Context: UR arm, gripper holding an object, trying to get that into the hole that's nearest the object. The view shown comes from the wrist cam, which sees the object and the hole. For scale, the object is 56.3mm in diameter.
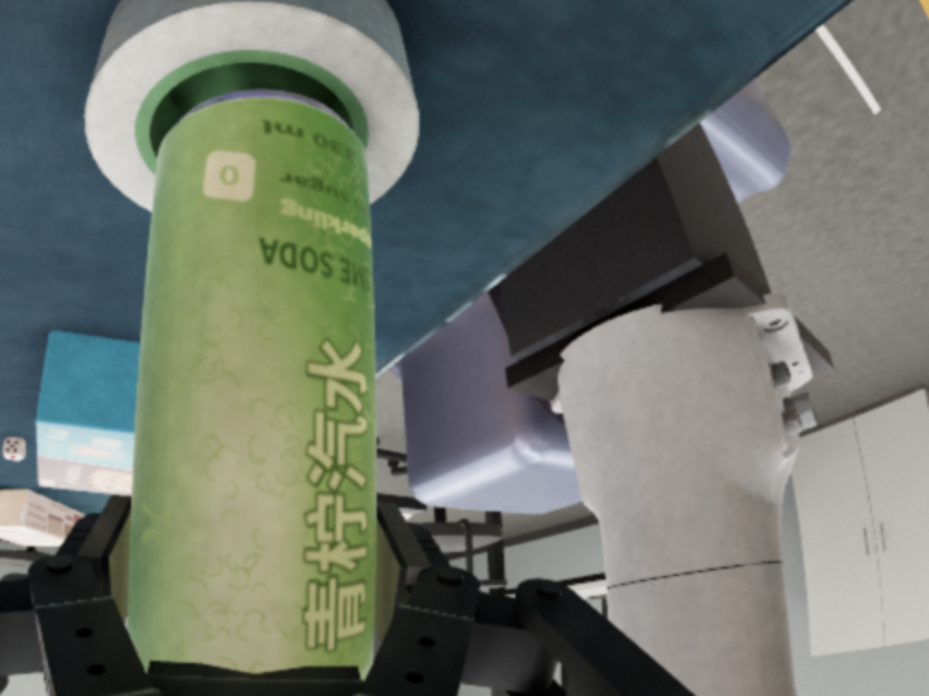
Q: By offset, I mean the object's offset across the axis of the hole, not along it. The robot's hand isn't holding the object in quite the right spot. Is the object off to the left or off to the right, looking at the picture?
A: It's off to the right.
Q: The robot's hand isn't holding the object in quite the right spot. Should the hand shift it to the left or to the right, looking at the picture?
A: It should shift it to the left.
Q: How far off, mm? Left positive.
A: -3 mm
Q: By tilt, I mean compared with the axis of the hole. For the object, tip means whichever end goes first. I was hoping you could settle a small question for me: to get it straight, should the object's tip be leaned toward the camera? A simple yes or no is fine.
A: No
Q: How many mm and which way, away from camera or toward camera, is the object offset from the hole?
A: 4 mm toward the camera.
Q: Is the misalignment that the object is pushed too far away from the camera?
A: No
